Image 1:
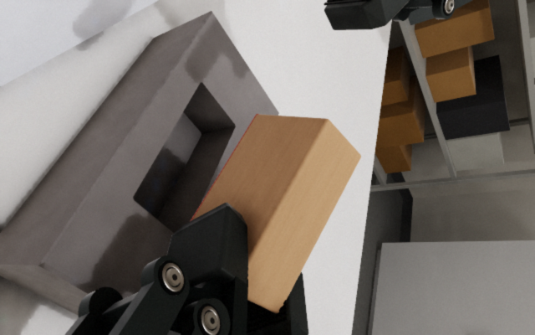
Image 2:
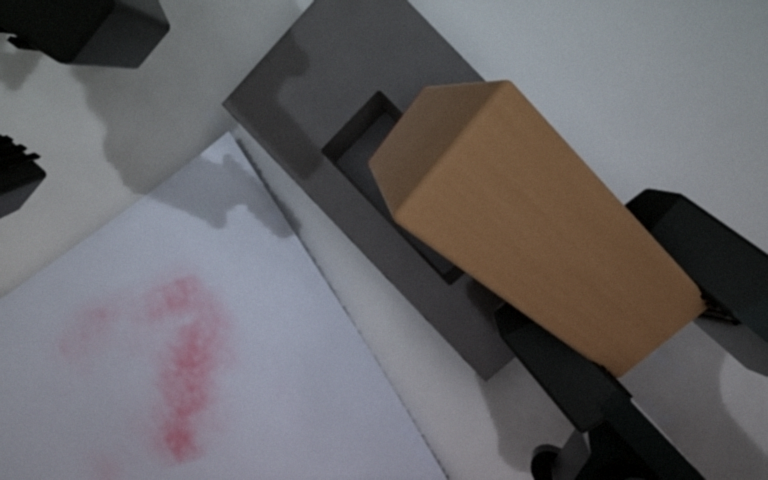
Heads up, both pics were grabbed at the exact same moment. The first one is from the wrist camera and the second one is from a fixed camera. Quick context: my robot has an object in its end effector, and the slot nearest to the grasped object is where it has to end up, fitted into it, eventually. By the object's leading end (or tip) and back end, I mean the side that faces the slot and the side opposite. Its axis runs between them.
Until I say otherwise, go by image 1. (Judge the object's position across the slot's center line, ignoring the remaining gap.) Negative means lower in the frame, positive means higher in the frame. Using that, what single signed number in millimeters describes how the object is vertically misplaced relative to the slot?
-13 mm

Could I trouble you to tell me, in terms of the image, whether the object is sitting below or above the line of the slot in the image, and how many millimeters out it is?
Below, 13 mm

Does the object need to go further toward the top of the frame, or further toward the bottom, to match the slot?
Further toward the top

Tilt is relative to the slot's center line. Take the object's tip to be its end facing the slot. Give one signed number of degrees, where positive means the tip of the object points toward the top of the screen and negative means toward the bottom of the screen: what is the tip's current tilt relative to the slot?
13

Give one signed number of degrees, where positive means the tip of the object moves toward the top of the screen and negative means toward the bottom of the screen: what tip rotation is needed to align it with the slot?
-13

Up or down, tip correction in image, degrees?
Down 13°

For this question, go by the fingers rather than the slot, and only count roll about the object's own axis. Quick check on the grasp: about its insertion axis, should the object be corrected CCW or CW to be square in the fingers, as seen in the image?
CW

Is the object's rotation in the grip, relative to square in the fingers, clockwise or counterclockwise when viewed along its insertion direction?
Counterclockwise

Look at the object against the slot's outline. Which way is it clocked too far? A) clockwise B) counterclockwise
B

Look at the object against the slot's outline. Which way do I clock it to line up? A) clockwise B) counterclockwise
A

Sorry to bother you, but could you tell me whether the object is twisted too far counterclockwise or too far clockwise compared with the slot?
Counterclockwise

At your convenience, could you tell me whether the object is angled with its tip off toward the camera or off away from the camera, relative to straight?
Away

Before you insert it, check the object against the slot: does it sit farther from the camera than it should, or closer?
Closer

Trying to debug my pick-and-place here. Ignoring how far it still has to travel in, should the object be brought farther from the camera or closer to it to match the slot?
Farther
